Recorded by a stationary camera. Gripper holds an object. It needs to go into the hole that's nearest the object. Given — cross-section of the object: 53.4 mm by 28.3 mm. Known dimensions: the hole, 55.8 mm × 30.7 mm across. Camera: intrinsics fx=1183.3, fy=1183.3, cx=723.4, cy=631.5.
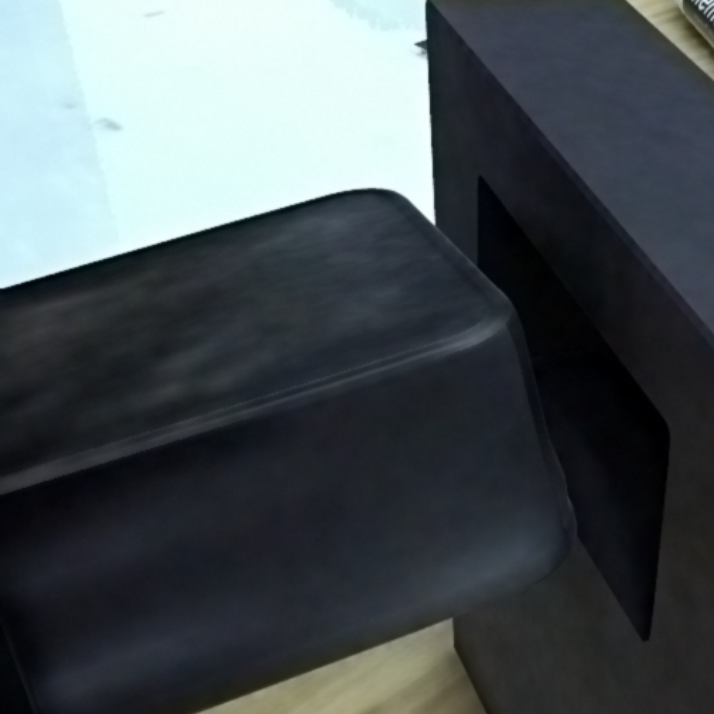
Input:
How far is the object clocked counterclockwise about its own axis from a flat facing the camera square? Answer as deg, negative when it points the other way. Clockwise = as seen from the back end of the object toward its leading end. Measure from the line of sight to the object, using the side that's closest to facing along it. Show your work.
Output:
Across its leading end, its midline runs from (462, 237) to (520, 457)
Square to the camera, that would run from (449, 233) to (535, 469)
So it's rolled about 26° clockwise
=> -26
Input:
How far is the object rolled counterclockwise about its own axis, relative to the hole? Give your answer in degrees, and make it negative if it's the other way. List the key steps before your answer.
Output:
Across its leading end, its midline runs from (462, 237) to (520, 457)
Matched to the hole, that would run from (471, 248) to (511, 445)
So it's rolled about 12° counterclockwise
=> 12
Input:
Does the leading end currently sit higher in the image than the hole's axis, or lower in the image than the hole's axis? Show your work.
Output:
Leading end at (493, 354), hole at (558, 400)
Gap along the axis ≈ 6.4 mm
Pushed straight in, it lands at (545, 346)
Its miss has a component of 55.7 px toward the top of the picture
Scale that way ≈ 8.71 px/mm
Offset = 55.7 / 8.71 = 6.4 mm
=> Higher
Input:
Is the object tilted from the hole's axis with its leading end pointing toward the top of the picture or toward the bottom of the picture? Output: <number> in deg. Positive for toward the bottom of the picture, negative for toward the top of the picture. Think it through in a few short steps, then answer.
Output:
Leading end at (493, 354)
50 mm back along its center line: (40, 505)
If it were straight, that would be at (8, 438)
The difference has a component of 73.0 px toward the bottom of the picture
At about 10.28 px/mm, that's 73.0 / 10.28 = 7.1 mm
Its back end leans asin(7.1 / 50) = 8° that way, so its leading end points toward the top of the picture
=> -8
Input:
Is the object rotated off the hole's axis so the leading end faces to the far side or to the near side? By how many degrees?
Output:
5° to the near side
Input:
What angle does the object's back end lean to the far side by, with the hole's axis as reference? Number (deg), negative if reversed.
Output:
5
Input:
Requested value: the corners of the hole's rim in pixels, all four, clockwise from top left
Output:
(474, 166), (676, 434), (648, 649), (478, 377)
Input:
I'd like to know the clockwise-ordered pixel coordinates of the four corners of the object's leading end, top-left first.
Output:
(404, 181), (537, 309), (591, 546), (462, 386)
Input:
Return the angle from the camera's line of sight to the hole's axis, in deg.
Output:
71
